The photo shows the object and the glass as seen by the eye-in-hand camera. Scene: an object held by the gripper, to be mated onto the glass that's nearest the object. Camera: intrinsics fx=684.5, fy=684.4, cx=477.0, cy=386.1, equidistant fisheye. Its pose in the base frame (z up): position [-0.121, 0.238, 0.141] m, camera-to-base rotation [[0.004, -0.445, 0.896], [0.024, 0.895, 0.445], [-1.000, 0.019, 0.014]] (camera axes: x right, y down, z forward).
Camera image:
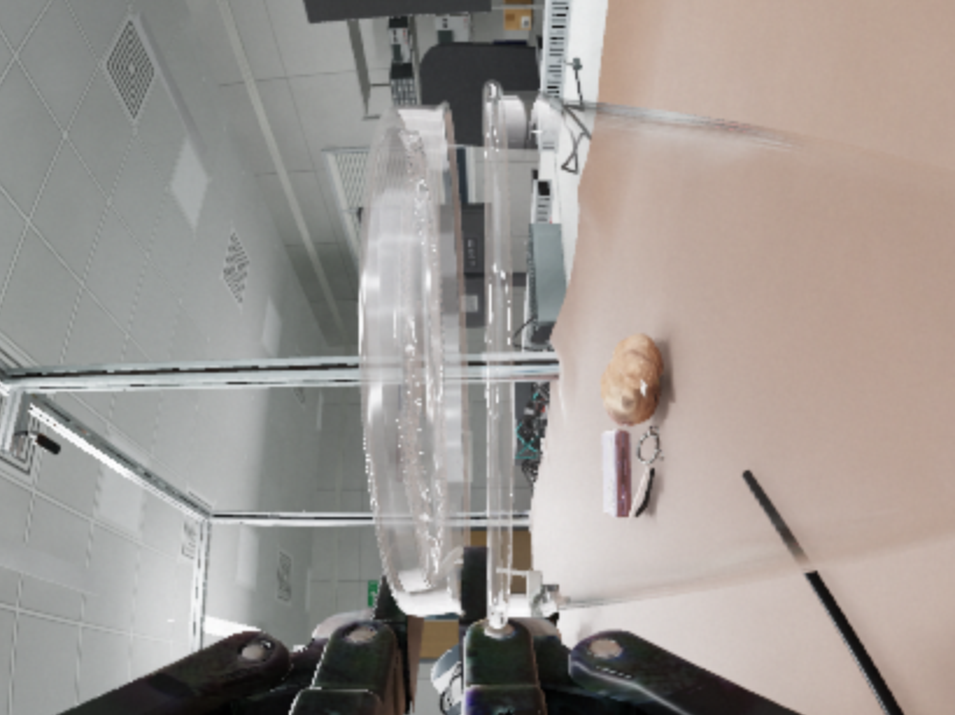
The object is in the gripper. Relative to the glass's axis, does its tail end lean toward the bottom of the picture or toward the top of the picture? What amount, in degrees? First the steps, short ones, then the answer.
Leading end at (460, 358)
10 mm back along its center line: (411, 360)
If it were straight, that would be at (411, 359)
The difference has a component of 0.9 px toward the bottom of the picture
At about 4.96 px/mm, that's 0.9 / 4.96 = 0.2 mm
Its tail end leans asin(0.2 / 10) = 1° that way, so its leading end points toward the top of the picture
=> 1 deg down

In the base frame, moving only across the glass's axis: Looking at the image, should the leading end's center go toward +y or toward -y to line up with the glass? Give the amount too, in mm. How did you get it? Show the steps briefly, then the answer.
Move toward the bottom of the picture ≈ -0.3 mm, along [-0.41, 0.91, 0.00]
Move further from the camera ≈ -11.2 mm, along [0.91, 0.41, 0.00]
y: -0.3 × 0.91 + -11.2 × 0.41 = -4.9 mm
=> 4.9 mm -y

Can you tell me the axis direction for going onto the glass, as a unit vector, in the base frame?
[0.00, 0.00, -1.00]

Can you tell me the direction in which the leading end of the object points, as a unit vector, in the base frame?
[0.01, -0.02, -1.00]

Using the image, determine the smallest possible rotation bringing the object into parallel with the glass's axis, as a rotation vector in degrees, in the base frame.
[1, 0, 0]

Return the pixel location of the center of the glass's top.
(484, 356)

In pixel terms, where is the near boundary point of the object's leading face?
(445, 359)

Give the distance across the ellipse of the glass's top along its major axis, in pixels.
539

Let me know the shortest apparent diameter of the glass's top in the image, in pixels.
9

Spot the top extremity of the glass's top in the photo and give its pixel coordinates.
(479, 101)

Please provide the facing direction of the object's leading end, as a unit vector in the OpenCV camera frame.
[1.00, -0.04, -0.02]

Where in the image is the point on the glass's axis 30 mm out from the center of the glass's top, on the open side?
(325, 360)

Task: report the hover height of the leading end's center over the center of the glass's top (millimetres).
4.8

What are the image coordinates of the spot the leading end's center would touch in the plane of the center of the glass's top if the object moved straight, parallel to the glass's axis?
(484, 357)
